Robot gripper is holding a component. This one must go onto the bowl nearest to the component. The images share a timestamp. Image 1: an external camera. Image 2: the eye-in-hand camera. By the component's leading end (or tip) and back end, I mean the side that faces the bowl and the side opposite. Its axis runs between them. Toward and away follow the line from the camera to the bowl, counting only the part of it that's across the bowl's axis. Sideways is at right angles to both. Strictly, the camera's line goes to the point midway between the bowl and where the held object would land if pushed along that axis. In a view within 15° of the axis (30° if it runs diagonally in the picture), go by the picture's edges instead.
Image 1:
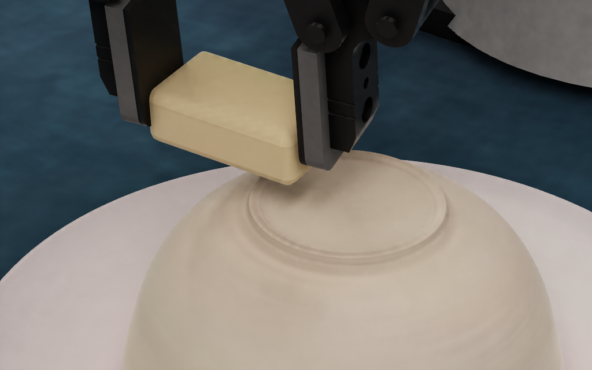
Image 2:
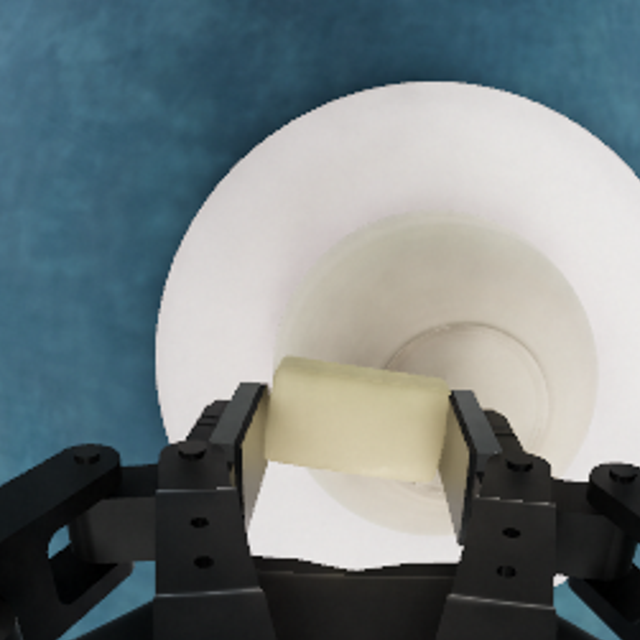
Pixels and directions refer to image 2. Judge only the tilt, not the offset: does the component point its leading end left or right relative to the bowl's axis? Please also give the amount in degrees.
2 deg right

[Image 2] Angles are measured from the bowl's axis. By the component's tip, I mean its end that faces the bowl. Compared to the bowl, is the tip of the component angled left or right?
Right.

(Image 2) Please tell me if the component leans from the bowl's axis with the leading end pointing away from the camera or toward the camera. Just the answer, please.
toward

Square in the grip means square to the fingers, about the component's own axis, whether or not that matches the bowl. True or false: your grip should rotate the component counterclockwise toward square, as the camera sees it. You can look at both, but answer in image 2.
True

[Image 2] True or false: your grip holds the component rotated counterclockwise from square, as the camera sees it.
False

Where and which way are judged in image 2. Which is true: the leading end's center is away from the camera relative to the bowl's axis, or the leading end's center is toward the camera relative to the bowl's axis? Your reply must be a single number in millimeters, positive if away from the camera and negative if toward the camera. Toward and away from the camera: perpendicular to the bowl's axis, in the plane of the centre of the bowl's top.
-13.7

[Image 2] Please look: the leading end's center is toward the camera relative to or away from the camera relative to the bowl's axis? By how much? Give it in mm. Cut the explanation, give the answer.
13.7 mm toward

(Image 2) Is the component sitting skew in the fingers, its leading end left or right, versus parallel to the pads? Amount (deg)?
0 deg
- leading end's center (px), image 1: (246, 142)
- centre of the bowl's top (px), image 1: (346, 204)
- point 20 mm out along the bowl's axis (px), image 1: (348, 134)
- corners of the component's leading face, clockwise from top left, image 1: (148, 141), (202, 95), (343, 142), (292, 192)
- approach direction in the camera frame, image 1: [-0.01, 0.84, 0.54]
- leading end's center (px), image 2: (356, 409)
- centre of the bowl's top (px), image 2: (462, 412)
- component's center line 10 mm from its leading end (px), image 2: (356, 423)
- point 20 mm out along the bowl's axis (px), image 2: (476, 433)
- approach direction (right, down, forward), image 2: [-0.02, 0.01, 1.00]
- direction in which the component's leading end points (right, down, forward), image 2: [-0.01, -0.06, 1.00]
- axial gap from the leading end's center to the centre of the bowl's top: 8.6 mm
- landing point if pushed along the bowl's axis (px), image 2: (355, 401)
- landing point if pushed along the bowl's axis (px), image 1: (246, 171)
